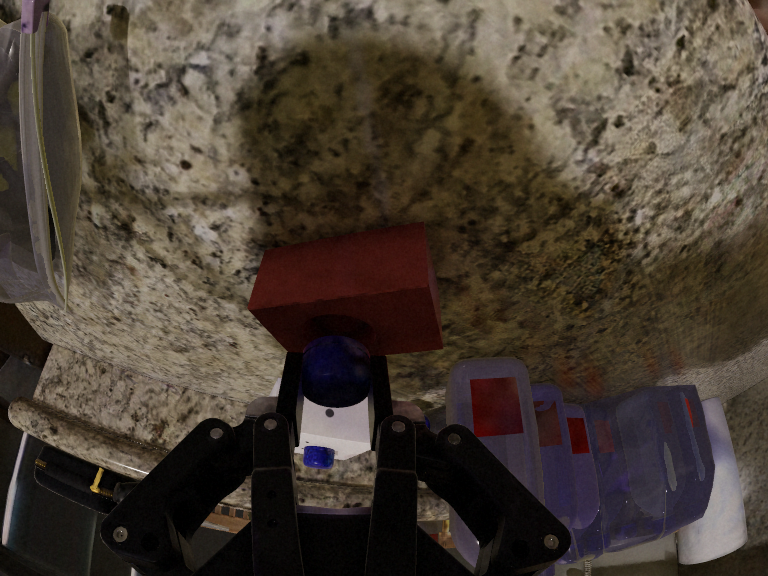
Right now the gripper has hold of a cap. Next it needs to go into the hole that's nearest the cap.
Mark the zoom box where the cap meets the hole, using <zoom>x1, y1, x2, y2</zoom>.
<zoom>300, 280, 450, 430</zoom>
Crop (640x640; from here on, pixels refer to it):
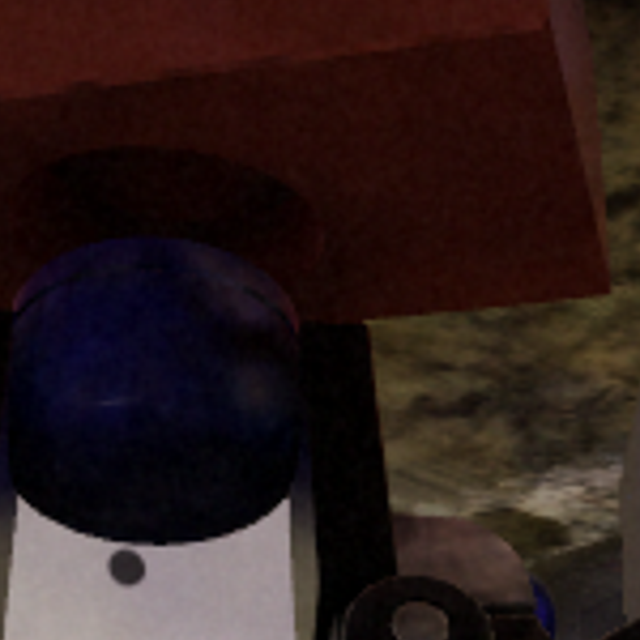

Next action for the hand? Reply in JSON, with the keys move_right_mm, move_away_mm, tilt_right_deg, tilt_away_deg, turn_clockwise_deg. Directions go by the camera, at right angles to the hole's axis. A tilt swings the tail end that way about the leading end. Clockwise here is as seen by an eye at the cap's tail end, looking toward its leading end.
{"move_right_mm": 0.0, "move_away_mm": -3.6, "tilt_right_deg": -3, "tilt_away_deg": 12, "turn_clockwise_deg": 0}
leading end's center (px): (154, 332)
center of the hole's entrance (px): (164, 233)
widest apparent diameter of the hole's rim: 317 px
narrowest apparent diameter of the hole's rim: 158 px
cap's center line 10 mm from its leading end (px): (151, 409)
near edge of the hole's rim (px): (174, 147)
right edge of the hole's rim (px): (322, 250)
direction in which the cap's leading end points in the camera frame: [-0.06, -0.65, 0.76]
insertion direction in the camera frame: [0.02, -0.79, 0.61]
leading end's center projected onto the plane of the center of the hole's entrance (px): (162, 249)
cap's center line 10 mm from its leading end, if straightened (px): (145, 418)
